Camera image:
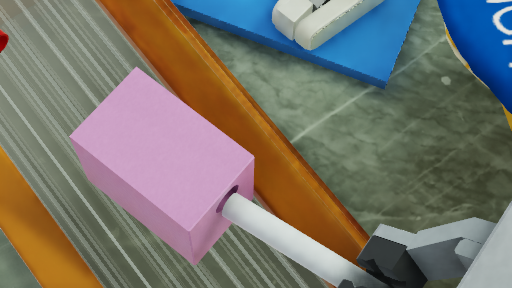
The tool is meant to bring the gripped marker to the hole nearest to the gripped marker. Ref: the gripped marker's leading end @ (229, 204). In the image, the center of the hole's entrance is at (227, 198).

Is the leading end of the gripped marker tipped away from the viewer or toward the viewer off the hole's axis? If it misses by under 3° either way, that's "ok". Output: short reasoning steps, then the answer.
If it were straight, the gripped marker would be seen about 78° from end-on
It's seen about 71° from end-on
Its back end leans 78 - 71 = 7° toward the viewer, so its leading end points away from the viewer
Answer: away
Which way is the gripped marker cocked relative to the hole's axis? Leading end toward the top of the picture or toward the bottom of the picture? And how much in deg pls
6° down
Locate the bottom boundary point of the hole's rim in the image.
(216, 213)
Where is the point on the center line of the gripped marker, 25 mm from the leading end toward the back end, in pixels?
(288, 240)
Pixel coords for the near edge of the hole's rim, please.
(224, 196)
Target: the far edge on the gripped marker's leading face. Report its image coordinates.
(233, 207)
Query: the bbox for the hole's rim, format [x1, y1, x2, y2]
[215, 184, 238, 213]
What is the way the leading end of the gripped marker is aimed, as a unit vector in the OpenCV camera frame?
[-0.81, -0.48, 0.33]
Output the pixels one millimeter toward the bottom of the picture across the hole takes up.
2.8
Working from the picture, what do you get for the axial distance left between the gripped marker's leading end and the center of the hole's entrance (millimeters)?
1.7
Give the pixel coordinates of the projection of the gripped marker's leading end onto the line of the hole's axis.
(231, 201)
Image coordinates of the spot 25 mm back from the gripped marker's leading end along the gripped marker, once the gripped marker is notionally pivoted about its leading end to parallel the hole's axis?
(285, 247)
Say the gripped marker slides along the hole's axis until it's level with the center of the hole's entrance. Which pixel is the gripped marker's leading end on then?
(226, 201)
